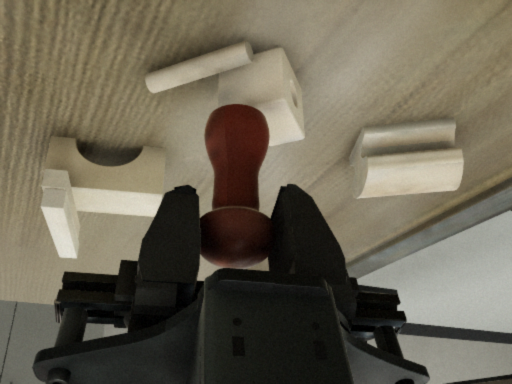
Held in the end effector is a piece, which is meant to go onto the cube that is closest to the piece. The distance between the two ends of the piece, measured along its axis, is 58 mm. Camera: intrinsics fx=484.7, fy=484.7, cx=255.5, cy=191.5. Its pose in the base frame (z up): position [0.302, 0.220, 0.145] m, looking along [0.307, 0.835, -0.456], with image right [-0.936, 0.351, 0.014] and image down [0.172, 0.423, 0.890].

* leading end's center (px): (237,120)
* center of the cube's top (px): (262,129)
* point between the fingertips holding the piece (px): (233,210)
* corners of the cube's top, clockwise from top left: (216,117), (284,100), (305,140), (244,153)
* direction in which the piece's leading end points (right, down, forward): [0.00, -0.89, 0.45]
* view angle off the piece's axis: 55 deg
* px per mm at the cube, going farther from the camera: 1.4
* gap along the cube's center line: 7 mm
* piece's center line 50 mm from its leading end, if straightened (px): (236,242)
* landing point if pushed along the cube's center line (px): (237,107)
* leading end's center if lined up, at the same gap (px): (263,142)

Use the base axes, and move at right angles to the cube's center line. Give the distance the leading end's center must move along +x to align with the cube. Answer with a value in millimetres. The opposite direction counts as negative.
-4

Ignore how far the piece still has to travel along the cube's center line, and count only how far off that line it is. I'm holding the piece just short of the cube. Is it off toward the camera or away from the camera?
It's off toward the camera.

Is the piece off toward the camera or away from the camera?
toward the camera

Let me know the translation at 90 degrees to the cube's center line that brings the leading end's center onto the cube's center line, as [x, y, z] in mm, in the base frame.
[-4.1, 18.1, 0.0]

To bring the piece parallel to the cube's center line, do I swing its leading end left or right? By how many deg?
left, 1 deg

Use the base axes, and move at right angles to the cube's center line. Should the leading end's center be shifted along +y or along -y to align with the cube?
+y

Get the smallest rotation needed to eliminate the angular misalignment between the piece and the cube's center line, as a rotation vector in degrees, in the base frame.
[0, -1, 0]

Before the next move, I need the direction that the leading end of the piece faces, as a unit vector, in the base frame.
[-0.01, 0.00, -1.00]
